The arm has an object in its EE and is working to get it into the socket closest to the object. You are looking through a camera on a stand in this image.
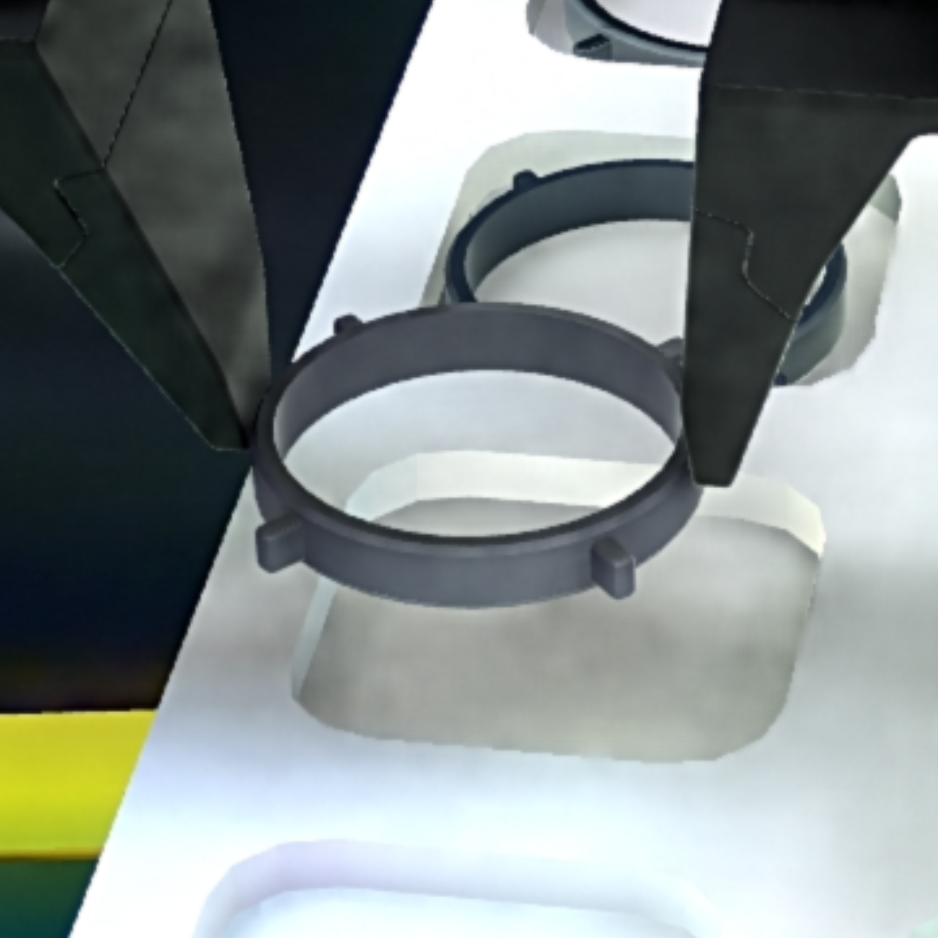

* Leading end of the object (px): [480, 480]
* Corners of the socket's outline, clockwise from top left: [368, 442], [841, 480], [771, 774], [261, 730]
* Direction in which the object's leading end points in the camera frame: [0.00, 0.81, 0.58]
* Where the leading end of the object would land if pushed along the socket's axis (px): [486, 622]
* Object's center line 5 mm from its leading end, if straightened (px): [478, 440]
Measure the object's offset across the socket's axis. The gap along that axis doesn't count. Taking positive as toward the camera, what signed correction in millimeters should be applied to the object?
-3.3 mm
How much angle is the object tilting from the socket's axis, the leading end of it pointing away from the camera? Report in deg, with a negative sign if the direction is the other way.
0
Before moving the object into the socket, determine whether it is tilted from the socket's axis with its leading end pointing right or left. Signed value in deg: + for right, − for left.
0
